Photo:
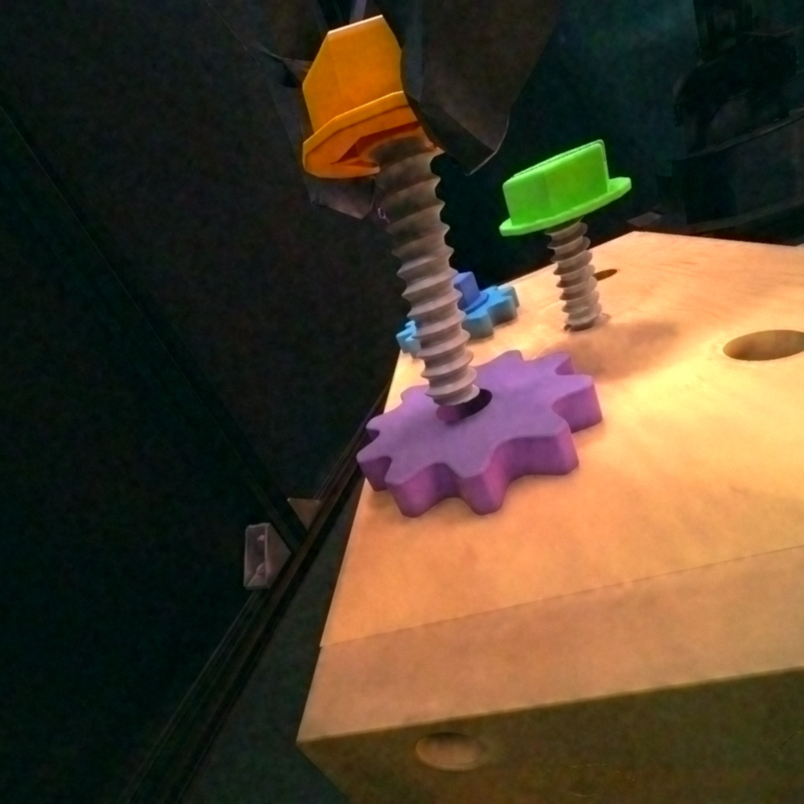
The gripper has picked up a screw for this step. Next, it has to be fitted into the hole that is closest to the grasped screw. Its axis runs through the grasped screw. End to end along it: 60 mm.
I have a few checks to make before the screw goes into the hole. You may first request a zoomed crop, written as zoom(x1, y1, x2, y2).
zoom(250, 190, 580, 520)
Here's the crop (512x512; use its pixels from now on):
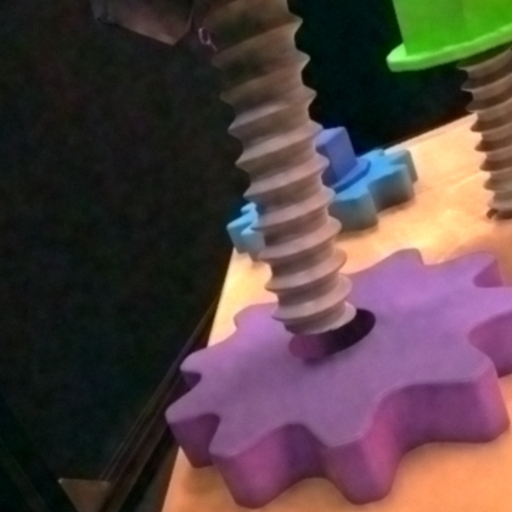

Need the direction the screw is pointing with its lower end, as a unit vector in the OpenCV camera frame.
[0.24, 0.92, 0.31]

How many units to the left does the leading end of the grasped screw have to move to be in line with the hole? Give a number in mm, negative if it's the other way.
-1.1

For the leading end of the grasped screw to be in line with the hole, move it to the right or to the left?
Right

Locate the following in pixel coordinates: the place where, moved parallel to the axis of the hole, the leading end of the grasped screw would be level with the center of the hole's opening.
[329, 350]

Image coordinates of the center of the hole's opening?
[330, 332]

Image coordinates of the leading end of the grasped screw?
[317, 320]

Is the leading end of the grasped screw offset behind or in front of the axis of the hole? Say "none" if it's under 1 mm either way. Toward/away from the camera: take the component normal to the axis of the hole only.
In front

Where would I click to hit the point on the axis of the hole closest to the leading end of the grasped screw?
[318, 303]

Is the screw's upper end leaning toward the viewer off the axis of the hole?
No

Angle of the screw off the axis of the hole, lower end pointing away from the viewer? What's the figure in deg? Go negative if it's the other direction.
-4

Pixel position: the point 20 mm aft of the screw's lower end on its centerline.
[285, 172]
